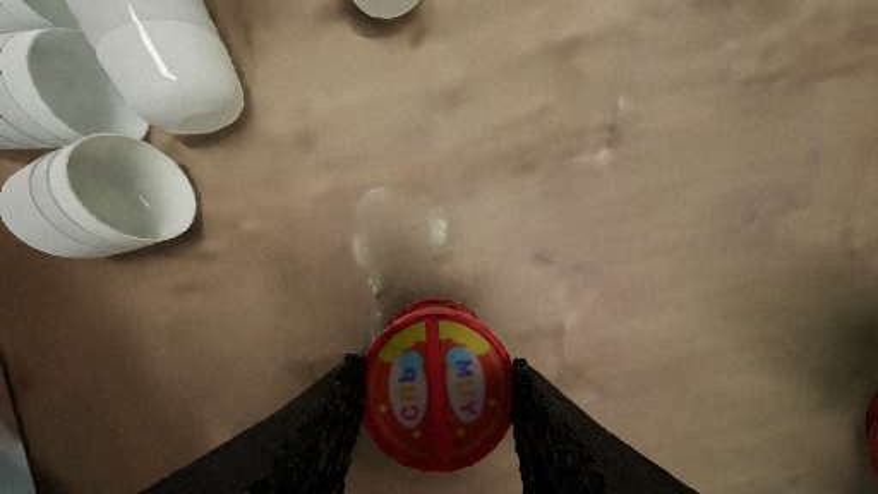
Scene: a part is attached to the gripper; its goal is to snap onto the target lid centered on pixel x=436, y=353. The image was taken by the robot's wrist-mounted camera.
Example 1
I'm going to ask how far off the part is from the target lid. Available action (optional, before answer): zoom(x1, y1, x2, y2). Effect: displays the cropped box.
zoom(330, 224, 600, 494)
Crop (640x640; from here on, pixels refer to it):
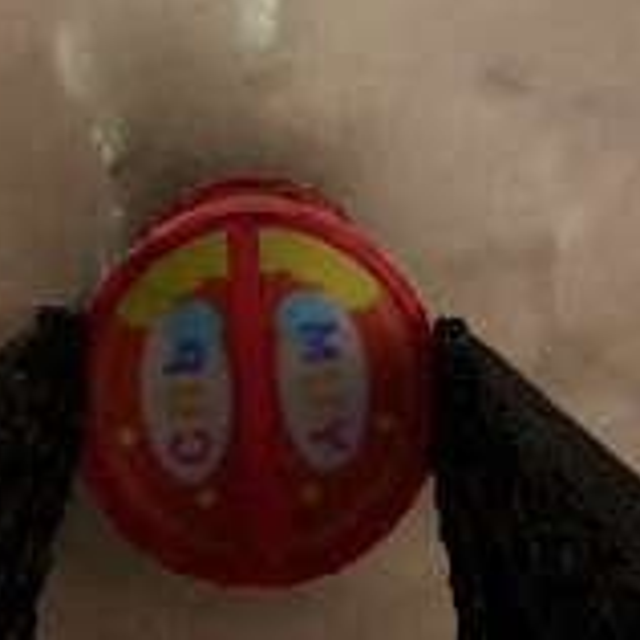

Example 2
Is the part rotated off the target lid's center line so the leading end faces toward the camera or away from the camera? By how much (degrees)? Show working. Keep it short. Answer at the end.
If it were straight, the part would be seen about 23° from end-on
It's seen about 22° from end-on
Its tail end leans 23 - 22 = 1° toward the camera, so its leading end points away from the camera
=> 1 deg away

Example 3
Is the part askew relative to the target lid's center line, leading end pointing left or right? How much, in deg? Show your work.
Leading end at (255, 377)
10 mm back along its center line: (255, 411)
If it were straight, that would be at (255, 412)
The difference has a component of 0.4 px left
At about 7.92 px/mm, that's 0.4 / 7.92 = 0.1 mm
Its tail end leans asin(0.1 / 10) = 1° that way, so its leading end points right
=> 1 deg right

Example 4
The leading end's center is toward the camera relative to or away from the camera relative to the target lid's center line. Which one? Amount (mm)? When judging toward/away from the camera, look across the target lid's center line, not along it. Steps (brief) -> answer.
Leading end at (255, 377), target lid at (252, 305)
Gap along the axis ≈ 38.4 mm
Pushed straight on, it lands at (256, 292)
Its miss has a component of 13.1 px toward the camera
Scale that way ≈ 5.22 px/mm
Offset = 13.1 / 5.22 = 2.5 mm
=> 2.5 mm toward

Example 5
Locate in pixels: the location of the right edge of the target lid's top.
(382, 306)

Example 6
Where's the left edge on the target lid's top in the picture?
(122, 303)

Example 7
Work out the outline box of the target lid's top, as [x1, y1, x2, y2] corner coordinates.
[124, 175, 380, 436]

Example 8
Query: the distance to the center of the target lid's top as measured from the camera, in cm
14.6 cm

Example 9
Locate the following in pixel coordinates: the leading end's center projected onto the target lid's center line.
(250, 395)

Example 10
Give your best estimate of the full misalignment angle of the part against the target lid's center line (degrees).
1
